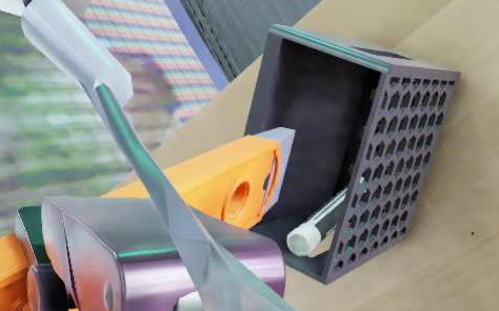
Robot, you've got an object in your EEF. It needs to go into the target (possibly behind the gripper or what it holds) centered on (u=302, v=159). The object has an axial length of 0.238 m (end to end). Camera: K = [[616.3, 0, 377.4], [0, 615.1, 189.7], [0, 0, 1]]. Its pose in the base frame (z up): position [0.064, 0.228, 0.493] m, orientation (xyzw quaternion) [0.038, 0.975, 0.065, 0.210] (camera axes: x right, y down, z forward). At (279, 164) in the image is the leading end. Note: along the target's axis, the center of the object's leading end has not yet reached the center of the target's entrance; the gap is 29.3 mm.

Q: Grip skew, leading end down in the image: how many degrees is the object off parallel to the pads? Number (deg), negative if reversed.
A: 0
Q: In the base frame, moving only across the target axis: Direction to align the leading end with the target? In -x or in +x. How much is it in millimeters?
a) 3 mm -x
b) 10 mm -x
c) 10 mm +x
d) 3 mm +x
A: d
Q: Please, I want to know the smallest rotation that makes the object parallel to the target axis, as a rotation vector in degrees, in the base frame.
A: [8, 9, 0]
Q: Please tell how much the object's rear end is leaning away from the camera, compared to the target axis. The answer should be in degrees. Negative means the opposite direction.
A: -8
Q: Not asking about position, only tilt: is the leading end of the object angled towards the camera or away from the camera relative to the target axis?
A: away
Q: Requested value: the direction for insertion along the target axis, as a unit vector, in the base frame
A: [0.00, 0.00, -1.00]
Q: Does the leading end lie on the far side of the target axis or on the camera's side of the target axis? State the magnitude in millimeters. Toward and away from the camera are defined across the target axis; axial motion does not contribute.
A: 3 mm to the camera's side
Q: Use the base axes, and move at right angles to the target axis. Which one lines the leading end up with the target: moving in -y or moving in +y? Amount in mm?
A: 0 mm
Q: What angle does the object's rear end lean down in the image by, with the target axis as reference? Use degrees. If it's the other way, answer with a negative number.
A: 9
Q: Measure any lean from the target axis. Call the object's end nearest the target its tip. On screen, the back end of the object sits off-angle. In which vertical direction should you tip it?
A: Up
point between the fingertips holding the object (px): (46, 282)
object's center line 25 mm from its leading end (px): (259, 175)
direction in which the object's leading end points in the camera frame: [0.24, -0.27, 0.93]
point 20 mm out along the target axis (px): (283, 162)
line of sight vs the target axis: 31°
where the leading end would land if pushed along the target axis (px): (306, 159)
